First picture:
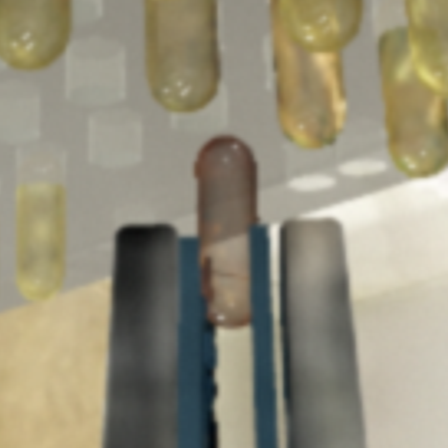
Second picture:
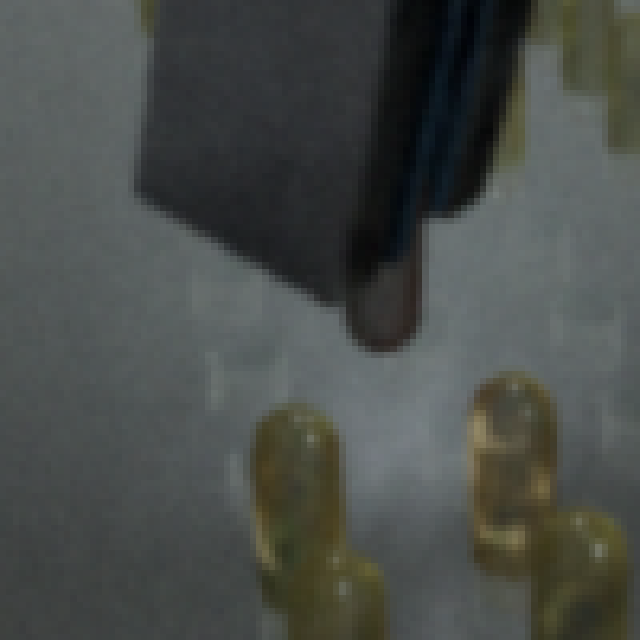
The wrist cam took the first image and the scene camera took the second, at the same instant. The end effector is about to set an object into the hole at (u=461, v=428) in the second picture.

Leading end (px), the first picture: [224, 137]
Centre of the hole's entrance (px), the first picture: [190, 50]
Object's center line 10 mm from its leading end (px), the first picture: [228, 232]
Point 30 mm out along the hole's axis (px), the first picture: [204, 355]
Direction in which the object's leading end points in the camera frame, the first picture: [-0.03, -0.87, 0.49]
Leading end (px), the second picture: [381, 346]
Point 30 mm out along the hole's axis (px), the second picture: [455, 87]
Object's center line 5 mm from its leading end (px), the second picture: [383, 292]
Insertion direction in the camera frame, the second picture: [0.03, 0.93, 0.36]
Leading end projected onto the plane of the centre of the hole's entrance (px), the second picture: [384, 425]
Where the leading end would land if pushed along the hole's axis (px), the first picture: [220, 69]
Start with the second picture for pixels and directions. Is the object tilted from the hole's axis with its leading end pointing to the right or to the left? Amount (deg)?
3.4° left
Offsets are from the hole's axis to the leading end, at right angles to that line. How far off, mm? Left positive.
6 mm
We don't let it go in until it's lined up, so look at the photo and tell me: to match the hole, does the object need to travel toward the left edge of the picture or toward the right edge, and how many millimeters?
Toward the right edge, 6 mm
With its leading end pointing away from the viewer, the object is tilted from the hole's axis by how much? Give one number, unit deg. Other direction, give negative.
1.7
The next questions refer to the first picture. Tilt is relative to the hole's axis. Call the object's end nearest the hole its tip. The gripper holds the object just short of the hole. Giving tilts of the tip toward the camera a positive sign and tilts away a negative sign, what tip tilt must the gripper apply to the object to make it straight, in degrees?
+3.7°
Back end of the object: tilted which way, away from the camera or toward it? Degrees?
Toward the camera, 3.7°
